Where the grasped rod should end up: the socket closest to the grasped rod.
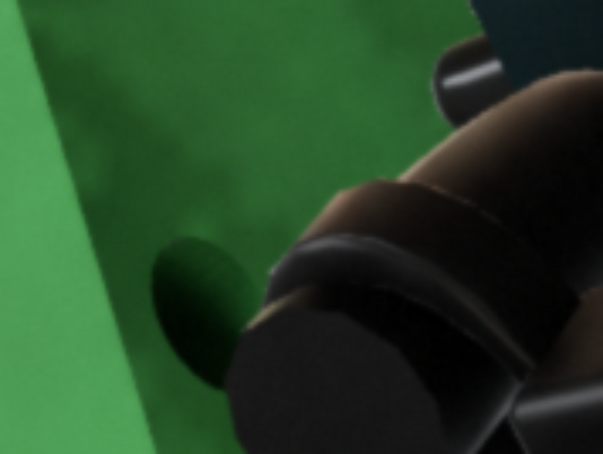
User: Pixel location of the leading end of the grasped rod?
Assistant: [445, 97]
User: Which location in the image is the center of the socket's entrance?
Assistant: [213, 313]
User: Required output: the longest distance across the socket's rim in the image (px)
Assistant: 170 px
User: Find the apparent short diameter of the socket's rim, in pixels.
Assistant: 104 px
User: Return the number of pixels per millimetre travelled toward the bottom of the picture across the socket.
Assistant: 12.7
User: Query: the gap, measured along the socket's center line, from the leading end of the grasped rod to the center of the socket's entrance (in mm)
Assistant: 27 mm
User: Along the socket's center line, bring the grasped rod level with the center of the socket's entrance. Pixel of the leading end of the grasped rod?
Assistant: [206, 259]
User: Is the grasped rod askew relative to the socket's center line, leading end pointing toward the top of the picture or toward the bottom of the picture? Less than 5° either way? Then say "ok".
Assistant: up
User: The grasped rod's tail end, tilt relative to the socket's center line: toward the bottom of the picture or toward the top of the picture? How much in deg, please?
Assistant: down, 13°
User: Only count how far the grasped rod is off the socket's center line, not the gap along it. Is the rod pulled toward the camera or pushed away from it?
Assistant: pushed
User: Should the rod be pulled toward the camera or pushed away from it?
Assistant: pulled
